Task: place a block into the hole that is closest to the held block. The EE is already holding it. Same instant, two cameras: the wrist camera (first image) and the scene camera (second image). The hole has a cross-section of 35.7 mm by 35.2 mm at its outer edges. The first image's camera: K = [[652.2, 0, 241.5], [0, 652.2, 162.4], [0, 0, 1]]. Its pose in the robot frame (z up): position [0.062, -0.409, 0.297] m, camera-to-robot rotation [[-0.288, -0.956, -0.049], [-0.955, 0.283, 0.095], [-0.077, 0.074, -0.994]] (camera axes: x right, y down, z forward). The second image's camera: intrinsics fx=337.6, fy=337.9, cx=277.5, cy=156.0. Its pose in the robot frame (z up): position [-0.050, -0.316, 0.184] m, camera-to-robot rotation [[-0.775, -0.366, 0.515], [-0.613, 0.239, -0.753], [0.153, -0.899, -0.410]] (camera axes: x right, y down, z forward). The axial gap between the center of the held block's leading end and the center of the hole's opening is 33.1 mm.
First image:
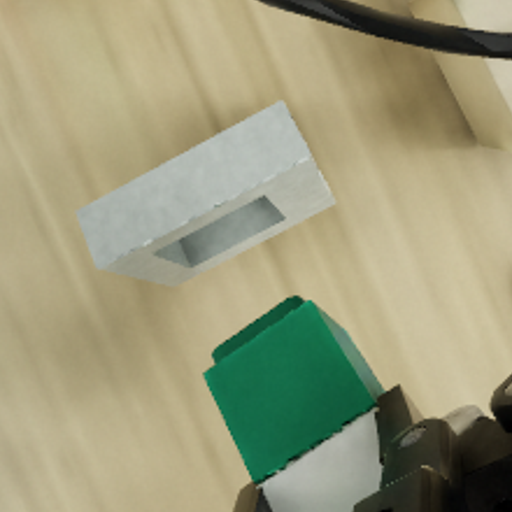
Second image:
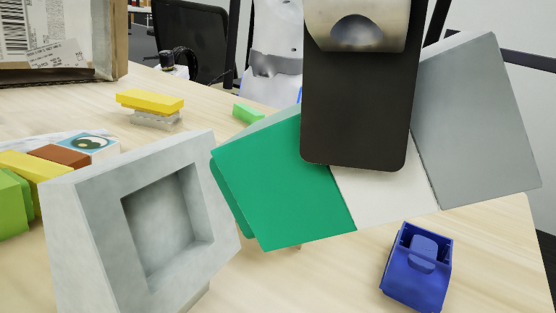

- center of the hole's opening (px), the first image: (223, 235)
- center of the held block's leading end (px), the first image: (269, 334)
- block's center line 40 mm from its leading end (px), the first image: (352, 484)
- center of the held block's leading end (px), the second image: (245, 184)
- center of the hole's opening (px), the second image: (174, 223)
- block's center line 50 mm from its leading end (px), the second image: (406, 129)
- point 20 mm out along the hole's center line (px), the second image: (217, 226)
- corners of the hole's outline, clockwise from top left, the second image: (118, 198), (194, 161), (215, 241), (151, 296)
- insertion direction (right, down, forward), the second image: [-0.88, 0.05, 0.48]
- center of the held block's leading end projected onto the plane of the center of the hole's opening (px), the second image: (170, 185)
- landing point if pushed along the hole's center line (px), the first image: (219, 222)
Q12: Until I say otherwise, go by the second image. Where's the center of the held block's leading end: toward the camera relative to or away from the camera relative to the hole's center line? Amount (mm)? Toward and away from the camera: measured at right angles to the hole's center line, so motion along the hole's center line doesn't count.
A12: toward, 4 mm
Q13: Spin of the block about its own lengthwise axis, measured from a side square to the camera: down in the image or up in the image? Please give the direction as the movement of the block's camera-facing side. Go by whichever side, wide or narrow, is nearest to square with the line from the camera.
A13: down
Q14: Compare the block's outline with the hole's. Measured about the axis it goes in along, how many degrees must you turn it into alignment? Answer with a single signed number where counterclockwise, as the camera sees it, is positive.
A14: -3 degrees
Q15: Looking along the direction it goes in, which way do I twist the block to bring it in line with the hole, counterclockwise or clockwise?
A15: Twist it 3° clockwise.
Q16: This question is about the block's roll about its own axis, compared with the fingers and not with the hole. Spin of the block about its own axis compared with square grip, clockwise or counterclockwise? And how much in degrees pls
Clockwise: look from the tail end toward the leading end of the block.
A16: counterclockwise, 1°
